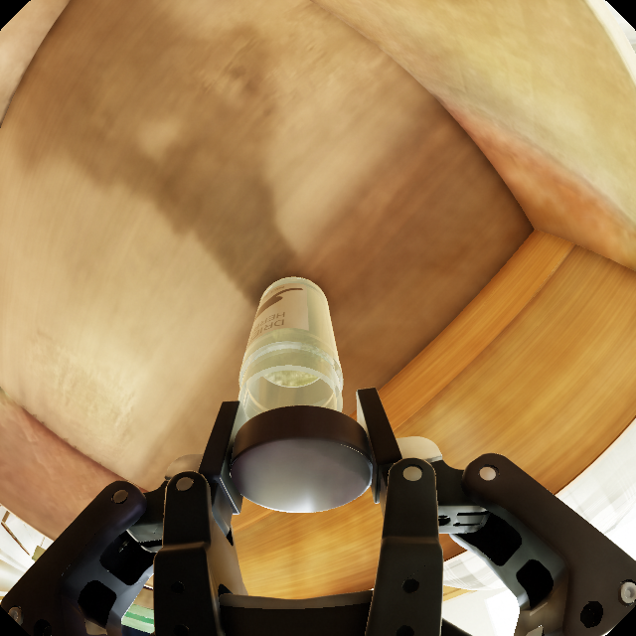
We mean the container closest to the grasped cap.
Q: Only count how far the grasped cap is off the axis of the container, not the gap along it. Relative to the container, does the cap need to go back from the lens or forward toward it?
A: Forward toward the lens, 3 mm.
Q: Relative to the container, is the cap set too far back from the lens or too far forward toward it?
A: Too far back from the lens, 3 mm.
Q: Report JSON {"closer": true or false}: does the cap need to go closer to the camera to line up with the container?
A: {"closer": true}
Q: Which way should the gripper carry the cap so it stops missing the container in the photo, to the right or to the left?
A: It should carry it to the left.
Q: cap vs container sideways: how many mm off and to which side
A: 4 mm, right
